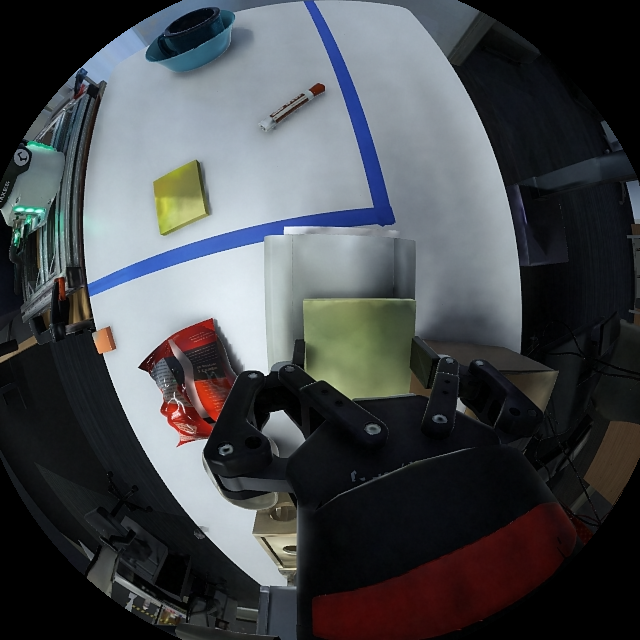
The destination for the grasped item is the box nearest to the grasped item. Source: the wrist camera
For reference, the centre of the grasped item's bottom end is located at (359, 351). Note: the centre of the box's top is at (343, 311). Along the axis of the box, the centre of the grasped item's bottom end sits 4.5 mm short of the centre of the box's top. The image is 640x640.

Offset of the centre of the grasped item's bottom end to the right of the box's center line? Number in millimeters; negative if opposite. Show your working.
Leading end at (359, 351), box at (343, 311)
Gap along the axis ≈ 4.5 mm
Pushed straight on, it lands at (358, 349)
Its miss has a component of 15.9 px to the right
Scale that way ≈ 1.37 px/mm
Offset = 15.9 / 1.37 = 11.6 mm
=> +11.6
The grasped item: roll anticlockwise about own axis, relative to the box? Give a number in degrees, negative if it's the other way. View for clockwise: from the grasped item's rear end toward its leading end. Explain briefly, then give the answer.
Across its leading end, its midline runs from (305, 352) to (409, 349)
Matched to the box, that would run from (305, 351) to (409, 350)
So it's rolled about 1° anticlockwise
=> +1
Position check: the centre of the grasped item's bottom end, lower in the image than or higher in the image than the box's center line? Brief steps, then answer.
Leading end at (359, 351), box at (343, 311)
Gap along the axis ≈ 4.5 mm
Pushed straight on, it lands at (358, 349)
Its miss has a component of 38.7 px toward the bottom of the picture
Scale that way ≈ 1.36 px/mm
Offset = 38.7 / 1.36 = 28.5 mm
=> lower
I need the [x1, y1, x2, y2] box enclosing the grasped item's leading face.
[303, 298, 412, 399]
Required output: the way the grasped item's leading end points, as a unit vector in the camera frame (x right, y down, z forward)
[-0.03, -0.17, 0.98]
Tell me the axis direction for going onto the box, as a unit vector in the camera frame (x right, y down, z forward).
[-0.04, -0.17, 0.98]
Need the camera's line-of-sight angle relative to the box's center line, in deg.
11°
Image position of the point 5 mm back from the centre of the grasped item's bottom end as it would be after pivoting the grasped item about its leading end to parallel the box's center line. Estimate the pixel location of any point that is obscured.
(360, 353)
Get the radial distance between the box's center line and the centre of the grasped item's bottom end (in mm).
30.7 mm
